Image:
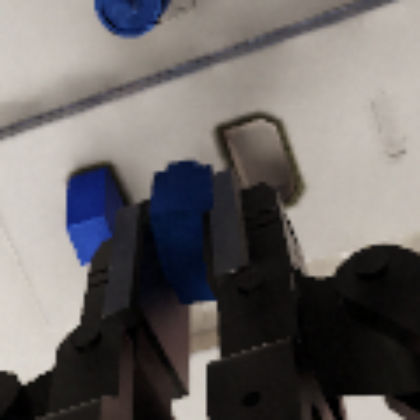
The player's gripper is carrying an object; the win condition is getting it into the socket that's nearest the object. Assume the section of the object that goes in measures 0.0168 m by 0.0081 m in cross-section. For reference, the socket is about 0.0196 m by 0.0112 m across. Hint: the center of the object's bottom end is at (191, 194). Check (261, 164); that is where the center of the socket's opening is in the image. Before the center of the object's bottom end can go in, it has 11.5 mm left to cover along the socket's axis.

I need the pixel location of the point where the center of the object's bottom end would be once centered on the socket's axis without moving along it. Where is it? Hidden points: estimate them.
(260, 181)
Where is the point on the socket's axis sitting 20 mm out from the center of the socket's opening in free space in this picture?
(260, 196)
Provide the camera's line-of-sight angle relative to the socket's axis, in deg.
19°
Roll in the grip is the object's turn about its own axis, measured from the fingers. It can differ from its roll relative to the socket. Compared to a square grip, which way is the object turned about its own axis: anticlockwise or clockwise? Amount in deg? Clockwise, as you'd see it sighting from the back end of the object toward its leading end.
Clockwise, 13°
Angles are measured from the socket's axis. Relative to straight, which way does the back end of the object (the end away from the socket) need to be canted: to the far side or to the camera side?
Camera side
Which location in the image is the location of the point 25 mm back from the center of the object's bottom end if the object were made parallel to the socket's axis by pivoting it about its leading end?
(181, 241)
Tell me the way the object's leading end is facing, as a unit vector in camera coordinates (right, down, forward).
[0.07, -0.46, 0.89]
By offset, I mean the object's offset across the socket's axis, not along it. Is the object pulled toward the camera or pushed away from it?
pushed
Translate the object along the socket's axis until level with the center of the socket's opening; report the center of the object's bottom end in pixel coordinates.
(195, 176)
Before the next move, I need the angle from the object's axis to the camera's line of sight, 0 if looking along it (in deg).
27°
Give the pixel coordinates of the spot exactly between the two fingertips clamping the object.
(195, 243)
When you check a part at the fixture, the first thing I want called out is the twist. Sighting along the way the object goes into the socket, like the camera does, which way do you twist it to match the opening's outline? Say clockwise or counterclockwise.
counterclockwise
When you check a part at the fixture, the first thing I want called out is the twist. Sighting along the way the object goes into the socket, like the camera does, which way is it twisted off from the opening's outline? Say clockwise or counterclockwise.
clockwise
